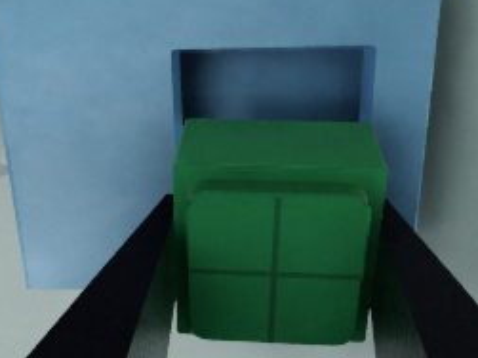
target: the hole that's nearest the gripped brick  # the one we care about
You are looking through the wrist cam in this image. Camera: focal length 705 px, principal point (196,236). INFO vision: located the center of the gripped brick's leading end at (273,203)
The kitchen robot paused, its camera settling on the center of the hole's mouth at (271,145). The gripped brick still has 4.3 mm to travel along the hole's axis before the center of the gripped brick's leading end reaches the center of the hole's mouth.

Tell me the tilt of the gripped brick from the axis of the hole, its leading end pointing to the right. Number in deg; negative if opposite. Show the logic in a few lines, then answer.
Leading end at (273,203)
20 mm back along its center line: (274,261)
If it were straight, that would be at (276,253)
The difference has a component of 2.9 px to the left
At about 6.49 px/mm, that's 2.9 / 6.49 = 0.4 mm
Its back end leans asin(0.4 / 20) = 1° that way, so its leading end points to the right
Answer: 1

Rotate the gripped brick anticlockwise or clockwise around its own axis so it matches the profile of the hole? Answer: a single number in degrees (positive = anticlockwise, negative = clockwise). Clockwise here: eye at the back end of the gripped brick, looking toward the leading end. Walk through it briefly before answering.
Across its leading end, its midline runs from (186,200) to (362,206)
Matched to the hole, that would run from (186,203) to (362,204)
So it's rolled about 2° clockwise
Answer: 2

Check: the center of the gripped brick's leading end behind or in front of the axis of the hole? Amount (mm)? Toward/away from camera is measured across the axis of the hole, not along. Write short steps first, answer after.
Leading end at (273,203), hole at (271,145)
Gap along the axis ≈ 4.3 mm
Pushed straight in, it lands at (272,194)
Its miss has a component of 49.1 px away from the viewer
Scale that way ≈ 5.16 px/mm
Offset = 49.1 / 5.16 = 9.5 mm
Answer: Behind, 9.5 mm

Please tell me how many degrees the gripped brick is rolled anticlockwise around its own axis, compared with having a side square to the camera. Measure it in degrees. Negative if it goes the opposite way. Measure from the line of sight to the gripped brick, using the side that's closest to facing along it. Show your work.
Across its leading end, its midline runs from (186,200) to (362,206)
Square to the camera, that would run from (186,205) to (362,202)
So it's rolled about 3° clockwise
Answer: -3

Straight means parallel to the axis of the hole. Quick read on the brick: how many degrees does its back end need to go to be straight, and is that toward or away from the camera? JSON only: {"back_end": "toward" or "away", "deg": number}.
{"back_end": "toward", "deg": 4}

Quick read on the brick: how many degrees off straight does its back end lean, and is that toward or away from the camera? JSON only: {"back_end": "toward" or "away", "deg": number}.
{"back_end": "away", "deg": 4}

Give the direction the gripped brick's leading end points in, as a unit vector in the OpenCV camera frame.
[0.09, -0.48, 0.87]

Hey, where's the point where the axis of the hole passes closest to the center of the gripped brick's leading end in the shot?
(271,153)
